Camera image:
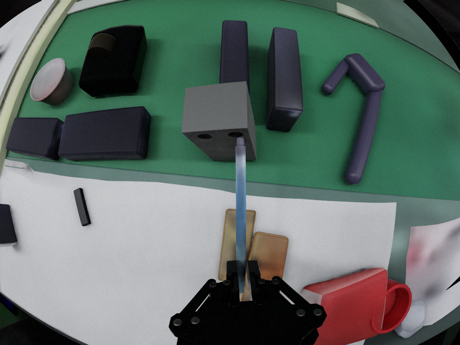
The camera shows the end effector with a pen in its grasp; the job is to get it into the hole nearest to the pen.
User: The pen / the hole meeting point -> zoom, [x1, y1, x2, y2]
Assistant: [200, 110, 300, 210]
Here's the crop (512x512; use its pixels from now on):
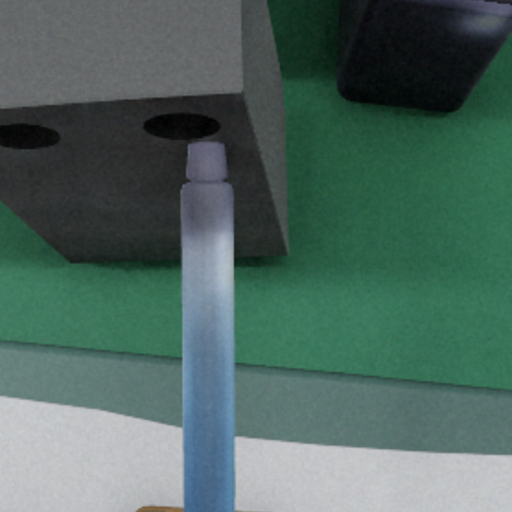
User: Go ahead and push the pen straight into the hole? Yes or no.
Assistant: No. Swing the pen's back end 10° nearer to the camera, pivoting on its leading end. Move the pen 4 mm to the left and 4 mm further from the camera. Then slide it straight in.
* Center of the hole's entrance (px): x=181, y=126
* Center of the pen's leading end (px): x=206, y=144
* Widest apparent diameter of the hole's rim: 77 px
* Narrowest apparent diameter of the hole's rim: 27 px
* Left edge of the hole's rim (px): x=142, y=127
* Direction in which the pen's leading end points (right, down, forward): [-0.01, -1.00, 0.00]
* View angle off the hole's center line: 70°
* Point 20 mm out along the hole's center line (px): x=181, y=248
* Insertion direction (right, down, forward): [0.01, -0.98, 0.18]
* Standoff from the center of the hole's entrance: 4 mm
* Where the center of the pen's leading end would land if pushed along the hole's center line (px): x=206, y=119
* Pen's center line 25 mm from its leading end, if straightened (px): x=207, y=302
